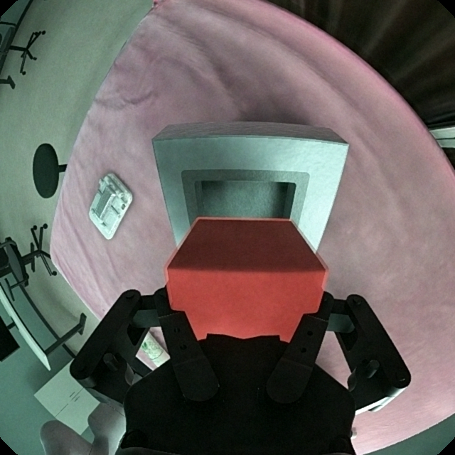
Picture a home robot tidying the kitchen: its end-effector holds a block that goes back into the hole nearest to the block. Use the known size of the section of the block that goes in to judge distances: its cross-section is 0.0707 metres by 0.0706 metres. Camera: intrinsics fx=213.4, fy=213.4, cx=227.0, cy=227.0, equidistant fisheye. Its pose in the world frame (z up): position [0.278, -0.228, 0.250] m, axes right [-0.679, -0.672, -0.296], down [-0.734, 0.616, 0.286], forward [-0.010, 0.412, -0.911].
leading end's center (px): [243, 261]
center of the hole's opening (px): [244, 220]
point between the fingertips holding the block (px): [244, 268]
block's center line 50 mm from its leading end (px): [243, 303]
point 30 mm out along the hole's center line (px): [244, 249]
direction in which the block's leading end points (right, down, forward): [0.07, -0.33, 0.94]
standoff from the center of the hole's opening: 26 mm
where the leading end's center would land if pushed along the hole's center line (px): [244, 237]
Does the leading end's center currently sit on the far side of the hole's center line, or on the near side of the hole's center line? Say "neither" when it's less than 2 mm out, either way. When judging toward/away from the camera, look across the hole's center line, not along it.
far side
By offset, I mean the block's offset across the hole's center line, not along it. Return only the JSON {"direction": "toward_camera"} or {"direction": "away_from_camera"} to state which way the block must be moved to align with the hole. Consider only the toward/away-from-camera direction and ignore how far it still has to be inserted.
{"direction": "toward_camera"}
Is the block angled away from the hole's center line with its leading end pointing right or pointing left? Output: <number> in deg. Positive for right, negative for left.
0
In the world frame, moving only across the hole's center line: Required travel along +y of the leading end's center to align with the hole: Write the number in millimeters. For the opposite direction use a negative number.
-13
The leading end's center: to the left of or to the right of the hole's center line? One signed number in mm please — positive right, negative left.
0
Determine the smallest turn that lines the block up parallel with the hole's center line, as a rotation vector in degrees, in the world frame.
[-15, -15, -5]
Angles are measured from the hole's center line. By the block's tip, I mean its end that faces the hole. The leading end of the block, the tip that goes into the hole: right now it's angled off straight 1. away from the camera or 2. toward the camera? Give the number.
1
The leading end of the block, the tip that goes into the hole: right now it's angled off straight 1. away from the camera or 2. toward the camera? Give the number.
1
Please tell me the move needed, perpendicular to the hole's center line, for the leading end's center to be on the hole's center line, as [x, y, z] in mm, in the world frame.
[10.8, -13.2, 7.6]
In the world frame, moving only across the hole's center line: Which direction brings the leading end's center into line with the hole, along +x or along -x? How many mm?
+x, 11 mm
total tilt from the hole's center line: 22°
